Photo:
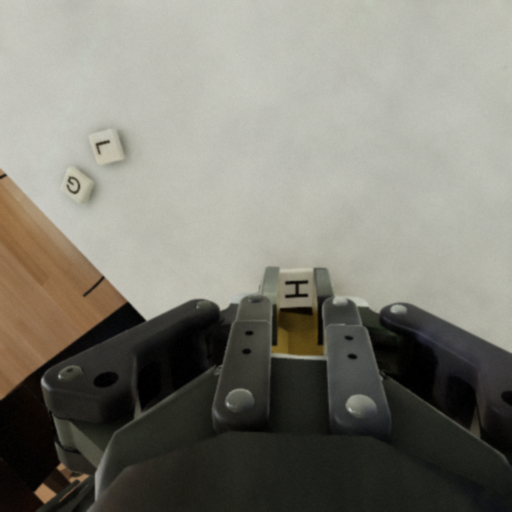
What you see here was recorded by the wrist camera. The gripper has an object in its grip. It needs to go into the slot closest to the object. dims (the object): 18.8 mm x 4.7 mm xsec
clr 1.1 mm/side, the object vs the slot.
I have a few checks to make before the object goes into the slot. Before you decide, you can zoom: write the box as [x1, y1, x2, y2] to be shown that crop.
[250, 250, 350, 350]
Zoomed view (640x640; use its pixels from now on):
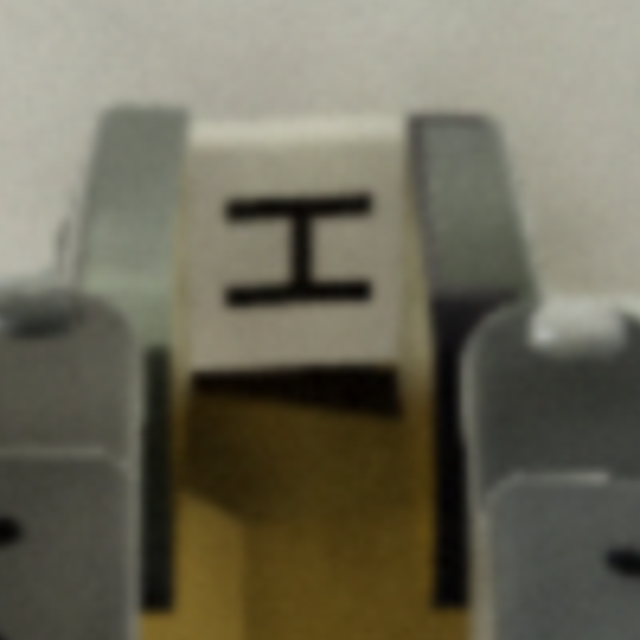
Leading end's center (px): (297, 356)
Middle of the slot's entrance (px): (305, 380)
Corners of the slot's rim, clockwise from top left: (180, 341), (451, 377), (438, 422), (158, 384)
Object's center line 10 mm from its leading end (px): (297, 237)
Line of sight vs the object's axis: 62°
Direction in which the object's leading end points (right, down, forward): [0.03, 0.94, 0.34]
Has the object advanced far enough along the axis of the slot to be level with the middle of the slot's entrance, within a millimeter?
Yes
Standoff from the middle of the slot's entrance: 0.5 mm
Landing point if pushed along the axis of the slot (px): (296, 361)
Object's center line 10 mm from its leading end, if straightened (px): (300, 237)
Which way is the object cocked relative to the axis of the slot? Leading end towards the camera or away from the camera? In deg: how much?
1° towards
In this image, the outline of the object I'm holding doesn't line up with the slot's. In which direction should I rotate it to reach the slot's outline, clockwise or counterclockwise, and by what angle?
Clockwise, 20°.
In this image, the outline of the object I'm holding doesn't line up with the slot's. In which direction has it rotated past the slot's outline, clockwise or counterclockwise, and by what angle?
Counterclockwise, 20°.
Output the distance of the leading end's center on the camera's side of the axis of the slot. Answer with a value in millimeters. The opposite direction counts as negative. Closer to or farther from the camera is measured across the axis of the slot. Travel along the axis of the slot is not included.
-3.0
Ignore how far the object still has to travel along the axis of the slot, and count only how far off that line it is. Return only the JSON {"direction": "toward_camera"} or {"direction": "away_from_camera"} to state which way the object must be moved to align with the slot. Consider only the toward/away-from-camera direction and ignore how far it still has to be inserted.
{"direction": "toward_camera"}
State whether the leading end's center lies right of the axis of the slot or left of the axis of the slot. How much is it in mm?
0.7 mm left
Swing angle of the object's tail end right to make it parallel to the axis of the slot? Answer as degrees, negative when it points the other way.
1
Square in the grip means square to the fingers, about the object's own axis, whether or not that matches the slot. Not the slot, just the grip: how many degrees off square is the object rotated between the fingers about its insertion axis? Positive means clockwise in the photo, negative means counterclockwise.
-8°
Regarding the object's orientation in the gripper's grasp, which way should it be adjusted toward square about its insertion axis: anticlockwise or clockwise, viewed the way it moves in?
Clockwise
